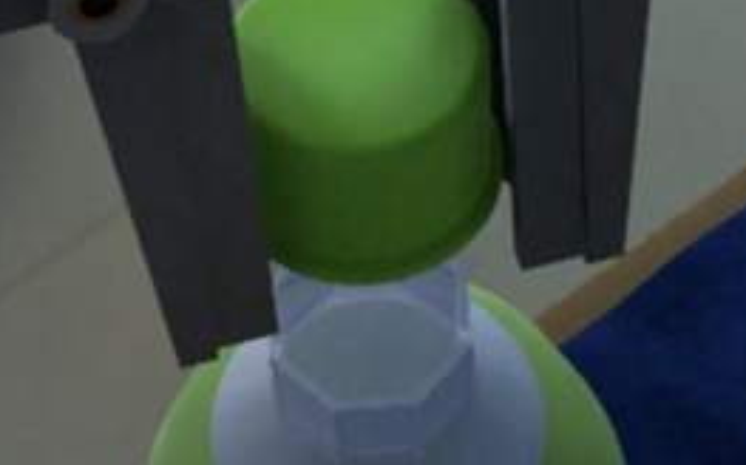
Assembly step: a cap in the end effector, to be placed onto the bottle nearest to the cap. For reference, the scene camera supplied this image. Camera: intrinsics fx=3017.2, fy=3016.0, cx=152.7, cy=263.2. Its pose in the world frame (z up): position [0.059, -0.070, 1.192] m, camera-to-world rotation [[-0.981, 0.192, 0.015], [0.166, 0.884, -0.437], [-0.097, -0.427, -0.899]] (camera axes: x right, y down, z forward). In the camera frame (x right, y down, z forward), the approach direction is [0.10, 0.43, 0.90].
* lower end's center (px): (361, 167)
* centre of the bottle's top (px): (368, 312)
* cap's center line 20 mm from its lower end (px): (355, 63)
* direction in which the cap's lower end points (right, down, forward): [0.09, 0.55, 0.83]
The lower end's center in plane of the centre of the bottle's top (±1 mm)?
no
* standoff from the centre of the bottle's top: 24.5 mm
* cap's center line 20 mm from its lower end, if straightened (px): (355, 85)
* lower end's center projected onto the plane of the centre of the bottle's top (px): (368, 257)
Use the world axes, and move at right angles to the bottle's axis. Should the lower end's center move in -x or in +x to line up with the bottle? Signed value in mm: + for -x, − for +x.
-1.5
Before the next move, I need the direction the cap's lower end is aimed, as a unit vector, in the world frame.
[0.03, 0.14, -0.99]
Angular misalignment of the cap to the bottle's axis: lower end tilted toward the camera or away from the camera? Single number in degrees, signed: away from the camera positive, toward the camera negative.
-8
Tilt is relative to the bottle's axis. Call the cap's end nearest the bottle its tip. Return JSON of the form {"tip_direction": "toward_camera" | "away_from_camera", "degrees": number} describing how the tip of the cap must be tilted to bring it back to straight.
{"tip_direction": "away_from_camera", "degrees": 8}
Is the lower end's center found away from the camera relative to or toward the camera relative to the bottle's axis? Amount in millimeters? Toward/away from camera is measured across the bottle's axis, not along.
away, 7.6 mm
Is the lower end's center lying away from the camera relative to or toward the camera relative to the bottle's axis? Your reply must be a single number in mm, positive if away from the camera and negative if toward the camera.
7.6
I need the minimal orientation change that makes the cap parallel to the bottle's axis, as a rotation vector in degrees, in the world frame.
[-8, 2, 0]
